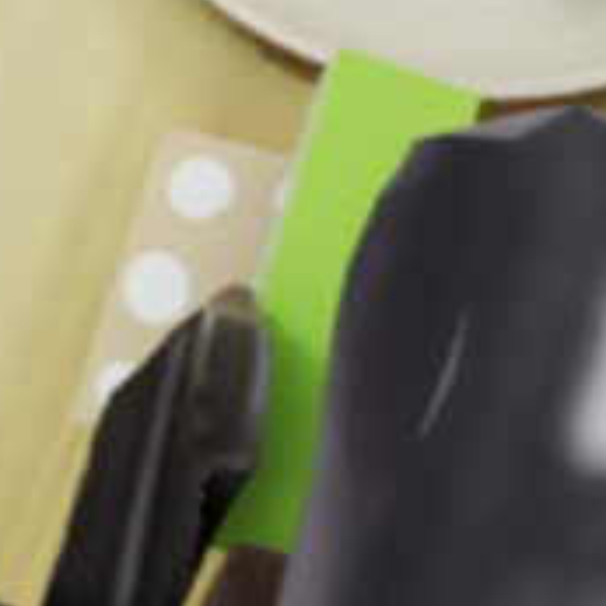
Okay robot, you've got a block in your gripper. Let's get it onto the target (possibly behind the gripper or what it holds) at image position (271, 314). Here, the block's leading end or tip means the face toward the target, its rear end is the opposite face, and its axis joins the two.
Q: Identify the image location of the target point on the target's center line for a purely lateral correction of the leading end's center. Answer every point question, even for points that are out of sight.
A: (268,314)
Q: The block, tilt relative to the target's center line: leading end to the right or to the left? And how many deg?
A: 9 deg left
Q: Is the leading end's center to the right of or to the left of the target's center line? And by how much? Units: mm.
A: 8 mm right
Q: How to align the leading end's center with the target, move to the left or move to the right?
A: left
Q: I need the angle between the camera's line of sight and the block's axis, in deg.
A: 12
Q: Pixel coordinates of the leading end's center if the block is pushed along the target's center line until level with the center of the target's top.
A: (320,316)
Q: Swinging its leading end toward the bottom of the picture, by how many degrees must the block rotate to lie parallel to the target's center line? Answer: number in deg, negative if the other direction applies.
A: -4
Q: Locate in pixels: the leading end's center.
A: (324,316)
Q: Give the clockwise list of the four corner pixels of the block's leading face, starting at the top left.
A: (323,69), (457,115), (326,571), (173,527)
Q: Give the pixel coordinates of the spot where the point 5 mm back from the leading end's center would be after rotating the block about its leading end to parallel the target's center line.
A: (325,316)
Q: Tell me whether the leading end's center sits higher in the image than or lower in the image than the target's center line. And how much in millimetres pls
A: 0 mm
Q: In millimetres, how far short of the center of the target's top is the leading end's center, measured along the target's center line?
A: Can't tell exactly when looking along the axis: roughly 7 to 26 mm. A look from the side would settle it.
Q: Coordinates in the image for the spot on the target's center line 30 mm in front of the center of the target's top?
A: (267,314)
